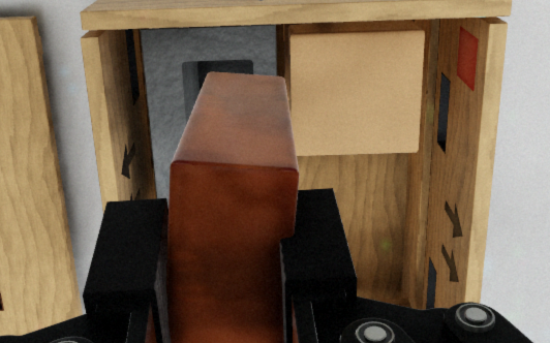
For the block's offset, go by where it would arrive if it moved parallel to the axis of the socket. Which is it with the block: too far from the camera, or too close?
Too close to the camera, 4 mm.
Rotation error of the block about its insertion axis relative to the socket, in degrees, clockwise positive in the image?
+5.9
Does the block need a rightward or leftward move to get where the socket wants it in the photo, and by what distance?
Leftward, 5 mm
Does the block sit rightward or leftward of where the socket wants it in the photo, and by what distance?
Rightward, 5 mm
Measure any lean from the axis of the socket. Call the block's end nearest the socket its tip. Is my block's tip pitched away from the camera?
Yes.
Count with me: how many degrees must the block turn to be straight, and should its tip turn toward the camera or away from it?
3.6 degrees, toward the camera.
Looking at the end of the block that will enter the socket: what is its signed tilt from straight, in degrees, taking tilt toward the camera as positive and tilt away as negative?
-3.6°
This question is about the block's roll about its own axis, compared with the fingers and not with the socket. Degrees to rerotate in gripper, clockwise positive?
-6.9°
